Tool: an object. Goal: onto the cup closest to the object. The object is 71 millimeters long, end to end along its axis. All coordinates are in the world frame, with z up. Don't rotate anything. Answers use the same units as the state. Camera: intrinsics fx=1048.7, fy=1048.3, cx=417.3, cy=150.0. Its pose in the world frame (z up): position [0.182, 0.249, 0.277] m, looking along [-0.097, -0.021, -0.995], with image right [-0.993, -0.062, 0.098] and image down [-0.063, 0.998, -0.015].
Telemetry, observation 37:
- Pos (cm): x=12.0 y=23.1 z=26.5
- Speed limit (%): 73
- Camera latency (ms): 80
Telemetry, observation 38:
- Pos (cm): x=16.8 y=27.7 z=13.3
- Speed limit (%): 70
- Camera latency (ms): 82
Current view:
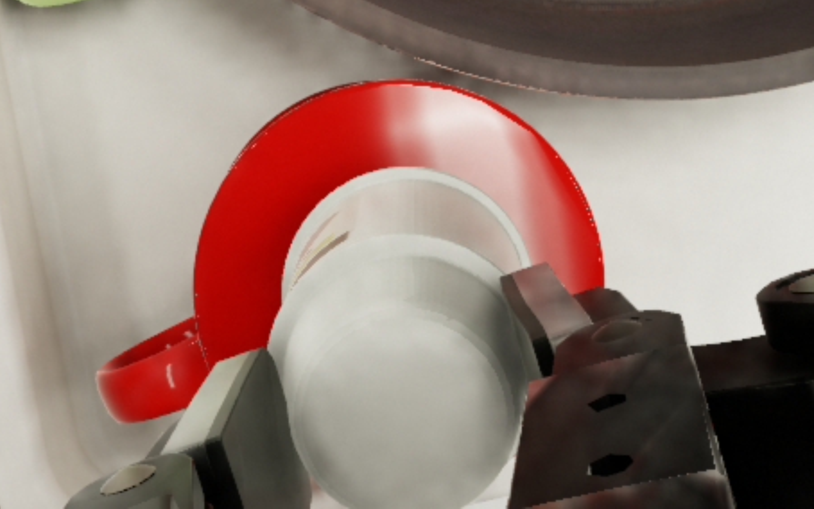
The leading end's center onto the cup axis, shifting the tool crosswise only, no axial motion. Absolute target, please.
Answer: x=16.8 y=27.7 z=13.3
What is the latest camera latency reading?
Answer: 82 ms
